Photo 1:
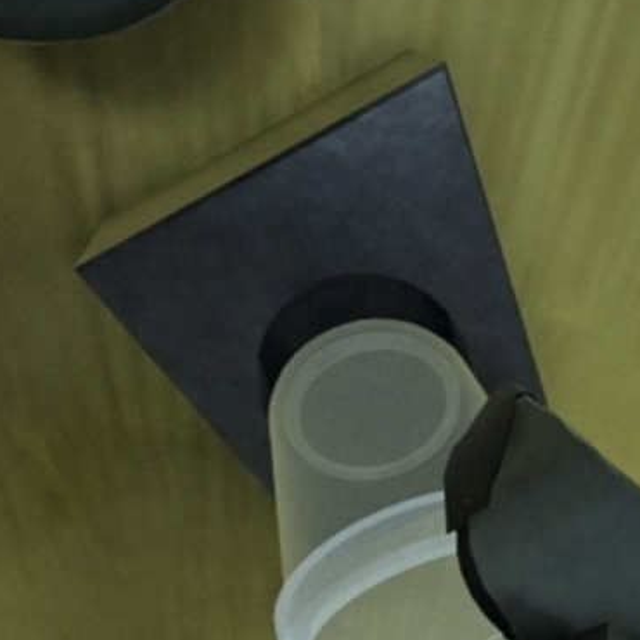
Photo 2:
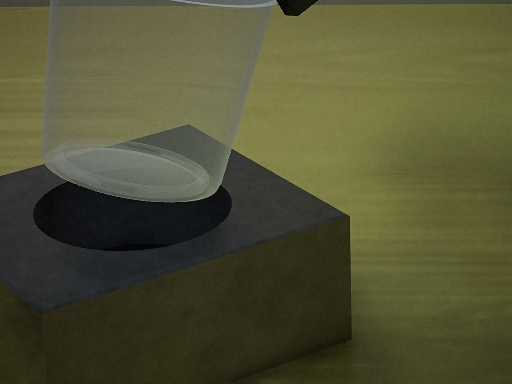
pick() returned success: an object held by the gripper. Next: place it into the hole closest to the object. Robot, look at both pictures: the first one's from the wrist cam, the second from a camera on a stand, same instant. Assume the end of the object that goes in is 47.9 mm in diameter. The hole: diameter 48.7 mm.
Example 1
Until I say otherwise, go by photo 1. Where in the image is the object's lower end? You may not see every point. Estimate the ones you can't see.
(373, 409)
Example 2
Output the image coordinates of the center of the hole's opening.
(370, 391)
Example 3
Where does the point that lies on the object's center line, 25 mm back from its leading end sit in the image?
(404, 494)
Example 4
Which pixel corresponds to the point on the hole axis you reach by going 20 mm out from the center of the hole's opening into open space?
(383, 435)
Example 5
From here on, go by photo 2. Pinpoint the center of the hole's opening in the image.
(132, 207)
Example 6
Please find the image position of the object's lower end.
(130, 175)
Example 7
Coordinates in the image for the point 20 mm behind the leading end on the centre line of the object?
(143, 96)
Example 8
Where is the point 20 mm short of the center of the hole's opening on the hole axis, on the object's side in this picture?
(127, 131)
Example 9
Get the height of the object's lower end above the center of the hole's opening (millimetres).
9
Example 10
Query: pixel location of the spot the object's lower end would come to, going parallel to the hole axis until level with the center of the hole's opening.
(132, 207)
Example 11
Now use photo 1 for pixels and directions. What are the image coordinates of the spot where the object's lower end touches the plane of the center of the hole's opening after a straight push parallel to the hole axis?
(368, 390)
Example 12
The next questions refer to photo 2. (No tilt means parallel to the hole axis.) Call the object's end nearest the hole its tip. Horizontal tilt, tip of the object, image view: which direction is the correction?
Right
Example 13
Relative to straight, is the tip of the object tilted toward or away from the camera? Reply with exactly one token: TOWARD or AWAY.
TOWARD
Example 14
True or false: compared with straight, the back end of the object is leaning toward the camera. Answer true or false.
false
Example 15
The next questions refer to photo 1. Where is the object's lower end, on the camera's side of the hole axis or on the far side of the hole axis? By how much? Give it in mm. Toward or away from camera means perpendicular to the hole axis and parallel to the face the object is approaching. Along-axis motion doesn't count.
0 mm
